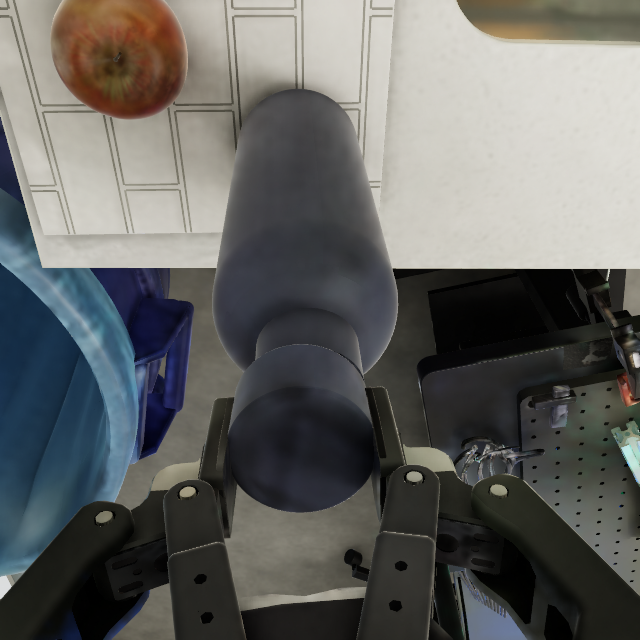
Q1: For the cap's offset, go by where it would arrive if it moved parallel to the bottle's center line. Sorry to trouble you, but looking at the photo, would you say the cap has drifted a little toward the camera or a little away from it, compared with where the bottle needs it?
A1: toward
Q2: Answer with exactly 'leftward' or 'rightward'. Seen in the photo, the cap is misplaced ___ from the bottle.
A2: leftward
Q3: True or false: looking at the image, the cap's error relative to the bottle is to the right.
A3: False
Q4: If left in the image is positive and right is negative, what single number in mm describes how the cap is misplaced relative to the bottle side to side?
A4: +3 mm
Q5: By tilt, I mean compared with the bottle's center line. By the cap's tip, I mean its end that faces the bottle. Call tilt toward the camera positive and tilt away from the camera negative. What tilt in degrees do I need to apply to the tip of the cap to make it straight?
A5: +13°
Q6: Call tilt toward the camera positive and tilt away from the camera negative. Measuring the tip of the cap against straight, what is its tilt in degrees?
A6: -13°
